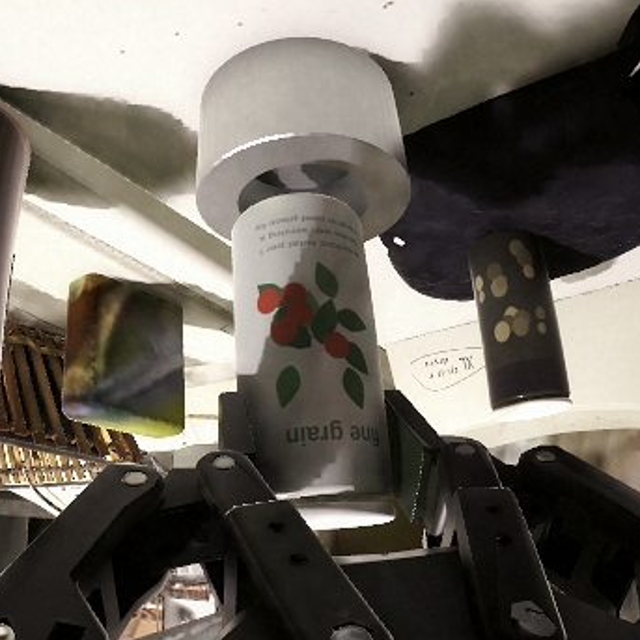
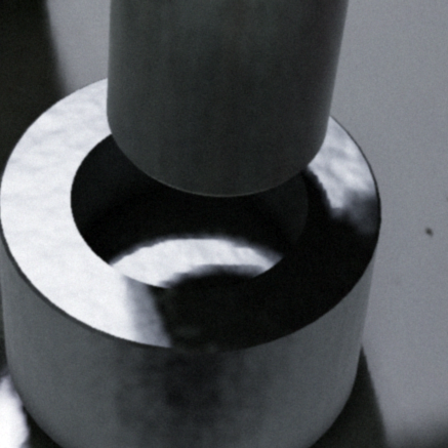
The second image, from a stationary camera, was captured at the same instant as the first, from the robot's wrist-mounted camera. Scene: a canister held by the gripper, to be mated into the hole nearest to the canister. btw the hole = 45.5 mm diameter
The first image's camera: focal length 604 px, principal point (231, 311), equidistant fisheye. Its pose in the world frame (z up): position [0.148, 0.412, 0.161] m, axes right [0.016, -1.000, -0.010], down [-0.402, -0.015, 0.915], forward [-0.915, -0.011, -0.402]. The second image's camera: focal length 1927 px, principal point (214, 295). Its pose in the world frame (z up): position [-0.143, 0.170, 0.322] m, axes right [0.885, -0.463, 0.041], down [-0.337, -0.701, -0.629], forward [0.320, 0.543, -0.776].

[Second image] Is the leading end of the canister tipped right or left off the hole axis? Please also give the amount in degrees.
1° left
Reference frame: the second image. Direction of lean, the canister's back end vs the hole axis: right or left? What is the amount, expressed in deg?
1° right
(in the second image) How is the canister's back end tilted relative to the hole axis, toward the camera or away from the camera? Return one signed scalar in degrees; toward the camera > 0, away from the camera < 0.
1
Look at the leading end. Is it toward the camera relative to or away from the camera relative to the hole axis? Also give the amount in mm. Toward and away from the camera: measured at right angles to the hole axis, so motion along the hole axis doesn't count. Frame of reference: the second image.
7.3 mm away
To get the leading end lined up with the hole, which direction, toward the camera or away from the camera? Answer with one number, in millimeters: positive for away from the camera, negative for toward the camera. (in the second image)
-7.3
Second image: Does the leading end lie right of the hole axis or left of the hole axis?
right
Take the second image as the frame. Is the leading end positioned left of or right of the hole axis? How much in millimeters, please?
4.5 mm right
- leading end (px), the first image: (296, 227)
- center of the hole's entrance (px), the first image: (304, 203)
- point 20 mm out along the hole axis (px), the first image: (306, 254)
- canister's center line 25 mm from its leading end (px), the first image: (301, 297)
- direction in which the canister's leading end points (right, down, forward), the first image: [-0.01, -0.91, 0.41]
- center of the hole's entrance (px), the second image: (189, 198)
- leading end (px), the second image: (217, 120)
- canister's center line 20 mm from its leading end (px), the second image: (224, 44)
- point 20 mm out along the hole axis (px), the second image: (192, 125)
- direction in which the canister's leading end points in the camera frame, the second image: [-0.06, 0.62, 0.78]
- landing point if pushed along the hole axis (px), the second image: (214, 171)
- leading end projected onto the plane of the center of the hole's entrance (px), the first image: (294, 190)
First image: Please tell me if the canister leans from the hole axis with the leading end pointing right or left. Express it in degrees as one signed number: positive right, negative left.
-1
